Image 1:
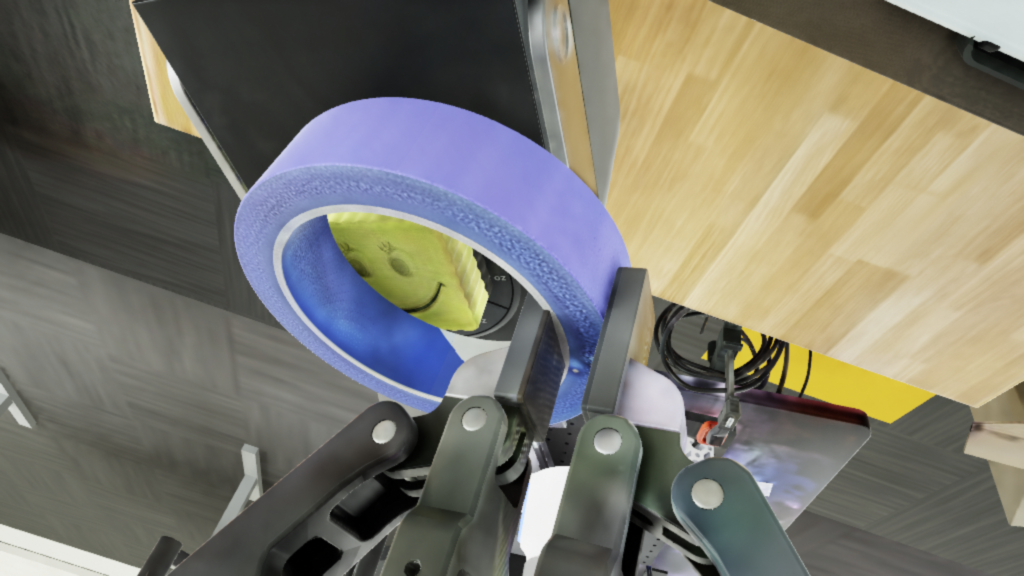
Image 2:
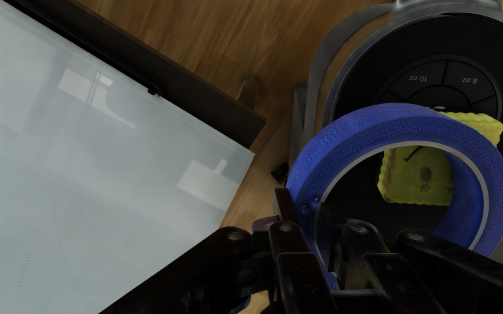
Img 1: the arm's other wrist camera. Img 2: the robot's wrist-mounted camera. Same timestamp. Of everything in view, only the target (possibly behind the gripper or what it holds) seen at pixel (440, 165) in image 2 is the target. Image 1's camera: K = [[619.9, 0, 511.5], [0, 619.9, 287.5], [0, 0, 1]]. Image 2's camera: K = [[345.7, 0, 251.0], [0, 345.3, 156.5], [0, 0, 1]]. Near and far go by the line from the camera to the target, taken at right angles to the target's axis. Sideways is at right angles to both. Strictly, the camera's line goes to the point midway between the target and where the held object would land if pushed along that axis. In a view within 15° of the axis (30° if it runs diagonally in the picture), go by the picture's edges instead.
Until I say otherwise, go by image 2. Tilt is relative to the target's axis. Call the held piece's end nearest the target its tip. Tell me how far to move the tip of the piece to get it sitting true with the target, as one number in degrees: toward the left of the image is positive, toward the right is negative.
-6°
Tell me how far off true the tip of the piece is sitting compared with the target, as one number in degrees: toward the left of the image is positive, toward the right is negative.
6°
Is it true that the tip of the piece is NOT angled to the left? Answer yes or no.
no
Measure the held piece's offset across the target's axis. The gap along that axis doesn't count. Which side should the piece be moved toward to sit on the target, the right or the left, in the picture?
right
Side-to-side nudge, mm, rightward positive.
34.2 mm
